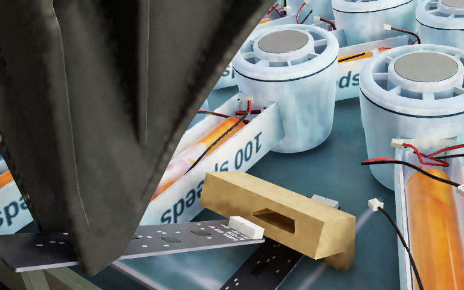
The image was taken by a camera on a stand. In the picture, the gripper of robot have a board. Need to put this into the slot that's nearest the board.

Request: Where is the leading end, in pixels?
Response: x=247, y=226
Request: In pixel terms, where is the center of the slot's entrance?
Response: x=274, y=218
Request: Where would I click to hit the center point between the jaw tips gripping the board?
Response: x=84, y=246
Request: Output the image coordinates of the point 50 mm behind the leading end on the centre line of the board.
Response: x=140, y=234
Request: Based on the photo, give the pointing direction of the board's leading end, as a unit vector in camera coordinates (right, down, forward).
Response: [0.67, 0.06, 0.74]
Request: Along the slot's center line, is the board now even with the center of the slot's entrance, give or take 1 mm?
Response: no
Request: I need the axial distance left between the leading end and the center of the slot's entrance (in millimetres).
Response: 13.0 mm
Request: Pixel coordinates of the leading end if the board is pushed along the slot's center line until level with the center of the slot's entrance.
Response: x=267, y=222
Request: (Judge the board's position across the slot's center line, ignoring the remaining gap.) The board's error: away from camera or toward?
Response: Away from the camera.
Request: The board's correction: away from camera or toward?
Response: Toward the camera.
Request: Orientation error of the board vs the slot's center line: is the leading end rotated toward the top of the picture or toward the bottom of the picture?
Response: down
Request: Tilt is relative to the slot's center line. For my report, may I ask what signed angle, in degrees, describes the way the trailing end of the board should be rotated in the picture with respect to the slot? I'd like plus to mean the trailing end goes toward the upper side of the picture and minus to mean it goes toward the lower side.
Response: -3°
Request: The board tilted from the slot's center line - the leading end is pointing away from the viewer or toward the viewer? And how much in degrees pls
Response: toward, 4°
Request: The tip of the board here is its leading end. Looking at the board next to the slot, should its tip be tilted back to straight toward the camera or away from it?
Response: Its tip should be tilted back away from the camera.
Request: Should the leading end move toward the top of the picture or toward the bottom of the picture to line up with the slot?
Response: up
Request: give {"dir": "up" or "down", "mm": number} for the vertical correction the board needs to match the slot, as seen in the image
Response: {"dir": "up", "mm": 1.3}
